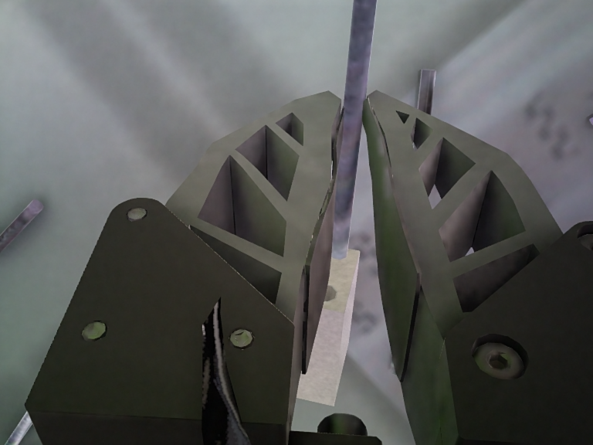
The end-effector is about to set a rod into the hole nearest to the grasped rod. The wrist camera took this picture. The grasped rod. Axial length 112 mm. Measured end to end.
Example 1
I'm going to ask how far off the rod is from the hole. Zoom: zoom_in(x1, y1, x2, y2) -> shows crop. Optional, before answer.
zoom_in(260, 160, 480, 380)
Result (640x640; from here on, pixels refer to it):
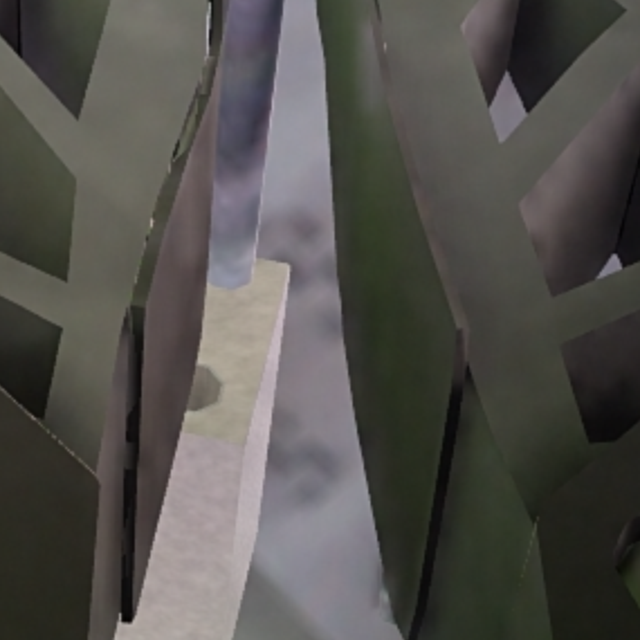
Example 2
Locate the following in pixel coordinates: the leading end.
[227, 272]
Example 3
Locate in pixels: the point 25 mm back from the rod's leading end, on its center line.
[252, 33]
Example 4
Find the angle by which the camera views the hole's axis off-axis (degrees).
43°
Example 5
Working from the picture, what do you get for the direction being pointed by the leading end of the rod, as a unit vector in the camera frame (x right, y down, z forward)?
[-0.04, 0.79, 0.61]
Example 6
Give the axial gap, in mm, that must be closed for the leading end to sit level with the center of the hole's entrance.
18.0 mm
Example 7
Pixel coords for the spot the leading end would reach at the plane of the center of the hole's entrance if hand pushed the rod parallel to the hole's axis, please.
[214, 410]
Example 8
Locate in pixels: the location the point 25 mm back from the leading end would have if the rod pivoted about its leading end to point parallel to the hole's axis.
[249, 43]
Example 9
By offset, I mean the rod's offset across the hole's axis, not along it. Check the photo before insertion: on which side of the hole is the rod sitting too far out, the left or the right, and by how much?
The right, 2.6 mm
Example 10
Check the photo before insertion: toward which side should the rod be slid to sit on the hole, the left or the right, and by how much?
The left, 2.6 mm
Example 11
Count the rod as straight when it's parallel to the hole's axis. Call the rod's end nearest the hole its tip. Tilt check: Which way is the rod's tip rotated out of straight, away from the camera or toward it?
The tip is rotated 3° toward the camera.
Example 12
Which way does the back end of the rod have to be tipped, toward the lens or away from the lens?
Toward the lens
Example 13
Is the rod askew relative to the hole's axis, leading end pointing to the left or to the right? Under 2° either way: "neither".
neither
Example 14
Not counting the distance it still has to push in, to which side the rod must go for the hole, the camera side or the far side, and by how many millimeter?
To the far side, 2.7 mm.
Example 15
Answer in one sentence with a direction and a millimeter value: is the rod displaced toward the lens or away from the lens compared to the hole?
It is displaced 2.7 mm toward the lens.
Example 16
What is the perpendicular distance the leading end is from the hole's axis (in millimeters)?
3.7 mm
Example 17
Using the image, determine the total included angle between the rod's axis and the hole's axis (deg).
3°
